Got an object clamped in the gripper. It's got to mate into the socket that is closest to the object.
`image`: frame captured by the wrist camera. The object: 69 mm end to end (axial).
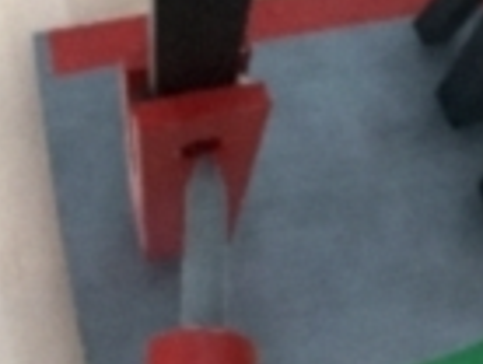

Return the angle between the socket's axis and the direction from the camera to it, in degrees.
65

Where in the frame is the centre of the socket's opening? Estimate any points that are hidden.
(202, 151)

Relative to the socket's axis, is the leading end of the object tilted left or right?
right

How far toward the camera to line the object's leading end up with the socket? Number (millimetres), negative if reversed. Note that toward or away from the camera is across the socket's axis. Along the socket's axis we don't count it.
-5.4

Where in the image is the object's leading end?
(207, 158)

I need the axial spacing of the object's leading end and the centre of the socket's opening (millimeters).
3.9

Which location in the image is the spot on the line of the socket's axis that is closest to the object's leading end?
(207, 171)

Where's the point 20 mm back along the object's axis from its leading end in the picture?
(204, 265)

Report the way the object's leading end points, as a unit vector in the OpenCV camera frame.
[0.02, -0.70, 0.71]

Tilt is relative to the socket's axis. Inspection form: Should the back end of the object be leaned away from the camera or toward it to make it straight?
The back end should be leaned 16° away from the camera.
